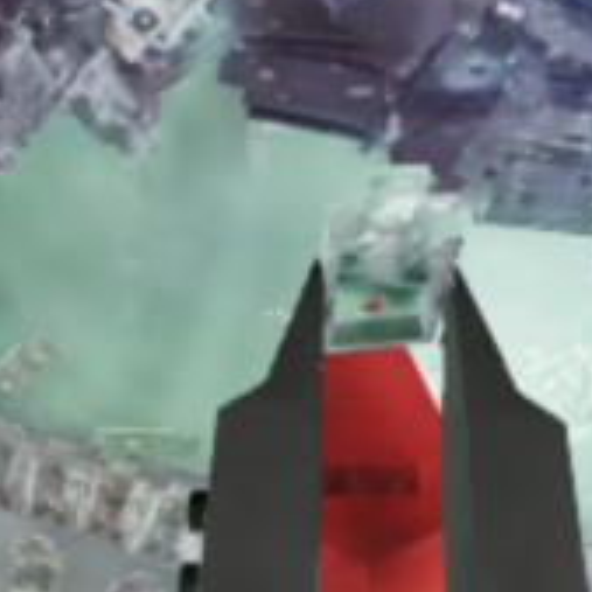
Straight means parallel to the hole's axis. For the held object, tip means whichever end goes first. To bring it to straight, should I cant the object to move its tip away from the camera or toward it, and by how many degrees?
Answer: Tip toward the camera, 21°

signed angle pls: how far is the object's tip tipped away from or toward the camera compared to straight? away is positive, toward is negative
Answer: +21°

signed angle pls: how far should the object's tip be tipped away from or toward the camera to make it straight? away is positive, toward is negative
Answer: -21°

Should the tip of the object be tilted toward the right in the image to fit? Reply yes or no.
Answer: yes

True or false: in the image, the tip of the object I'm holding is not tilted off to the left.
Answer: False

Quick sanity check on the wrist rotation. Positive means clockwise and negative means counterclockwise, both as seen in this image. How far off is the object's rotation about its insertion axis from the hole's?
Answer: -9°

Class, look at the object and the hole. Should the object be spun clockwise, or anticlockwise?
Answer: clockwise

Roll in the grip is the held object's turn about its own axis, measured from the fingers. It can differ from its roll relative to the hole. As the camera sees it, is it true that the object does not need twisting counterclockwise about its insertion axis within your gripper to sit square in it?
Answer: Yes

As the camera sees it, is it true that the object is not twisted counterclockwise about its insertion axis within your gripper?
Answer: No

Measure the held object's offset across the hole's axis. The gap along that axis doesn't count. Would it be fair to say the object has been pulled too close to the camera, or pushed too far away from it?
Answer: pushed

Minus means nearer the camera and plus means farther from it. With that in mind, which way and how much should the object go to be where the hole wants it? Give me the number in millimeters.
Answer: -3.1 mm
